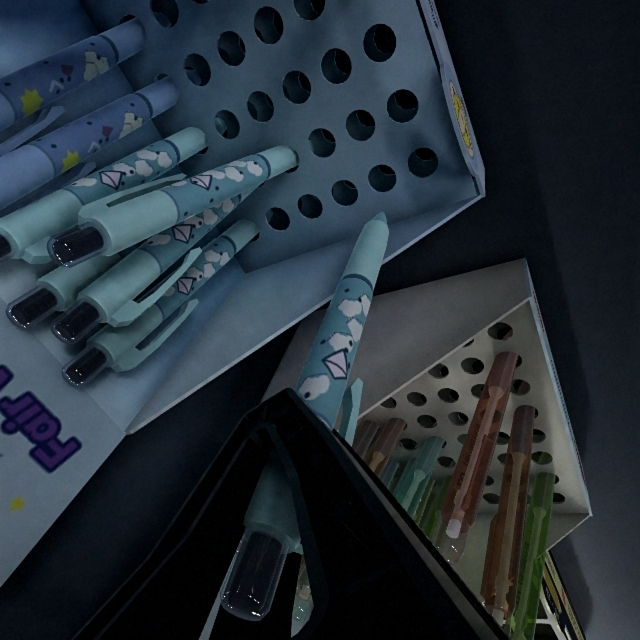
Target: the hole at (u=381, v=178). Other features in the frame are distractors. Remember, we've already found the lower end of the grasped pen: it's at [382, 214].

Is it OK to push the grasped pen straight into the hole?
Not yet. Move the grasped pen 5 mm left and 6 mm to the near side. Then guide it straight in.
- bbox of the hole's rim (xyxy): [367, 164, 396, 192]
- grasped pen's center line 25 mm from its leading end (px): [370, 247]
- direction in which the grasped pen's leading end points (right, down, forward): [0.26, -0.61, 0.75]
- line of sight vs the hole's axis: 22 deg
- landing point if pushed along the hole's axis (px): [388, 195]
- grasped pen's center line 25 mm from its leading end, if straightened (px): [370, 245]
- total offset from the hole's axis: 8 mm
